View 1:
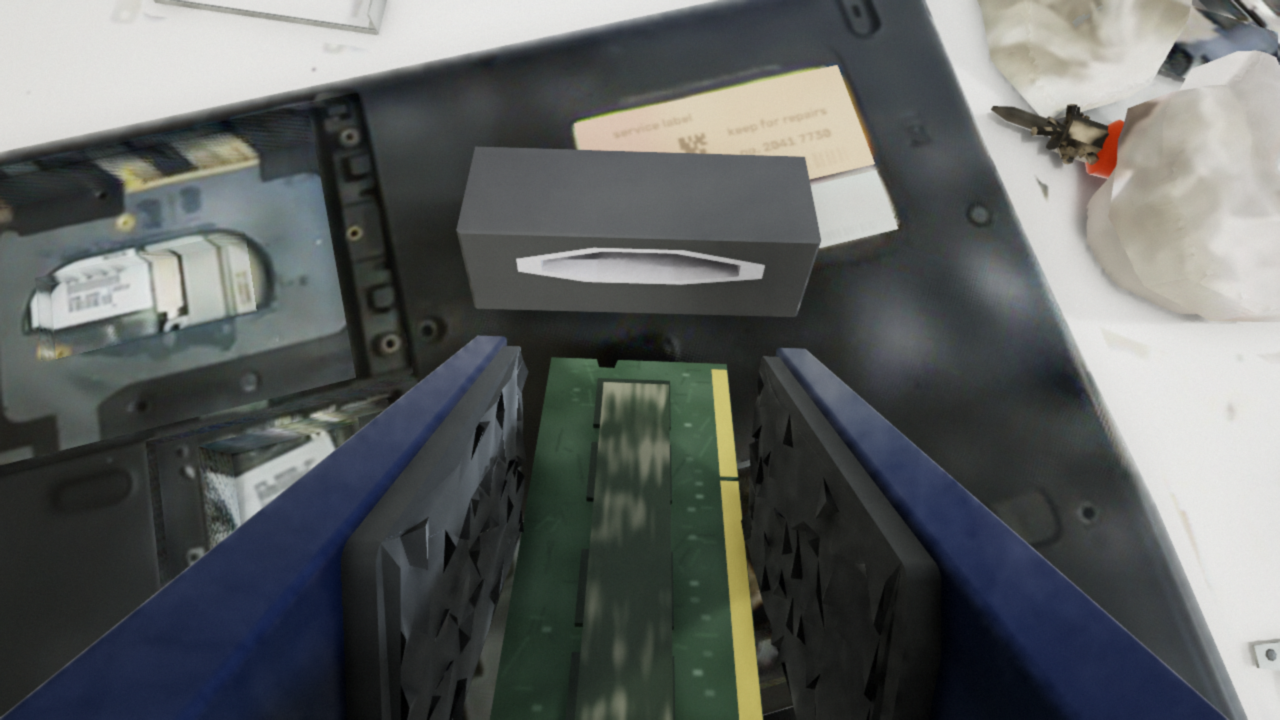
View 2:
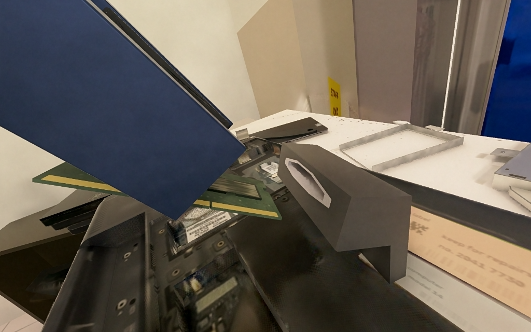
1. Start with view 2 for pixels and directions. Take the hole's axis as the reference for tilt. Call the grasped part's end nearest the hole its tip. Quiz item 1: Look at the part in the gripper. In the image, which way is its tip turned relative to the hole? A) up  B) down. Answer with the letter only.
B
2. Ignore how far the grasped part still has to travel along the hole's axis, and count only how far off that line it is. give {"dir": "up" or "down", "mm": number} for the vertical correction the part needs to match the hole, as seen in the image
{"dir": "up", "mm": 9}
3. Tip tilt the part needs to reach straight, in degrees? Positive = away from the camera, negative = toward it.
-5°
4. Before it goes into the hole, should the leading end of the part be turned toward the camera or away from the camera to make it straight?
toward
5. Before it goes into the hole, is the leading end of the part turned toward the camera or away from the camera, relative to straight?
away
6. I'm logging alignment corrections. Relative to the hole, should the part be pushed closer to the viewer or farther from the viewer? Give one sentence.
It should be pushed closer to the viewer.
